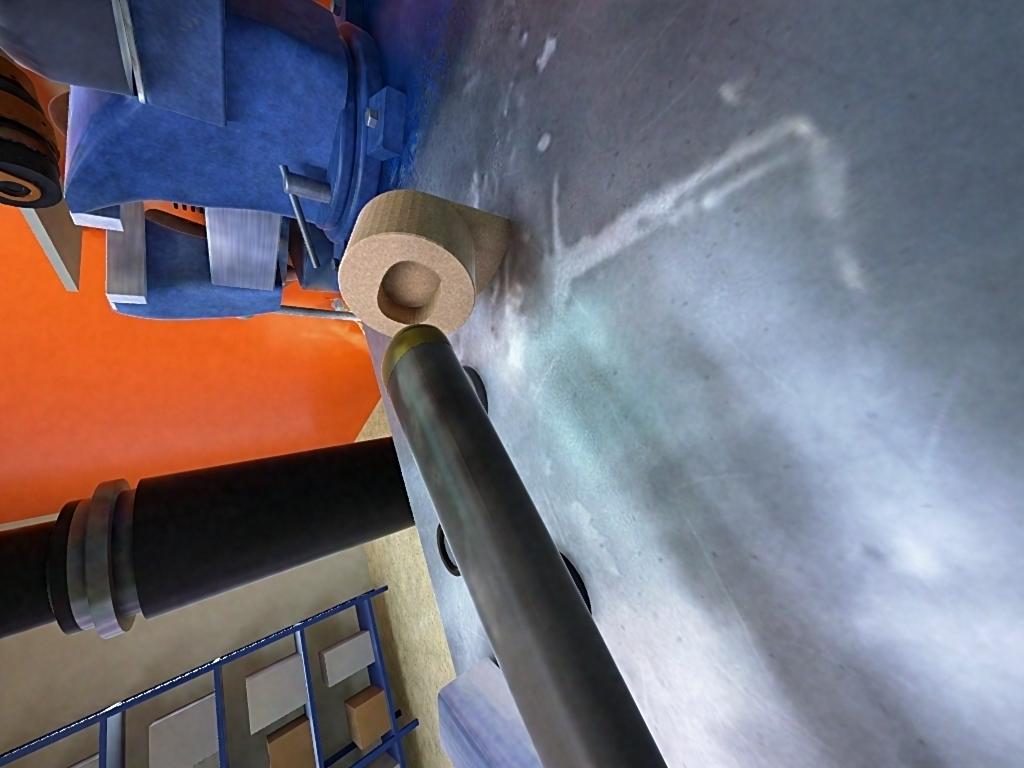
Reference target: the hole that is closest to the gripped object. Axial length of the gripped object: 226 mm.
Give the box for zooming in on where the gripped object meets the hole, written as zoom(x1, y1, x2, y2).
zoom(110, 220, 620, 730)
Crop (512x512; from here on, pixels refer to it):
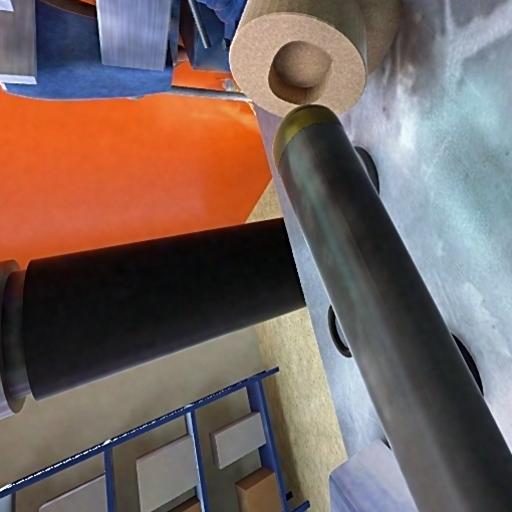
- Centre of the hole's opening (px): (300, 75)
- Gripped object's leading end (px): (301, 131)
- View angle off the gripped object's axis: 50°
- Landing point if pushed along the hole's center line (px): (308, 80)
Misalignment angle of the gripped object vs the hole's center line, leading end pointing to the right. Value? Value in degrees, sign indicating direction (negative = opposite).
-24
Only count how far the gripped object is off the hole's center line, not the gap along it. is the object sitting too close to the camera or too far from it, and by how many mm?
too far from the camera, 2 mm
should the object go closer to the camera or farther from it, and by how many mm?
closer to the camera, 2 mm
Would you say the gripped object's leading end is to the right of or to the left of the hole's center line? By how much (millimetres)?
3 mm right
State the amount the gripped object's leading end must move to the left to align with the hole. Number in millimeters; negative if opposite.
3
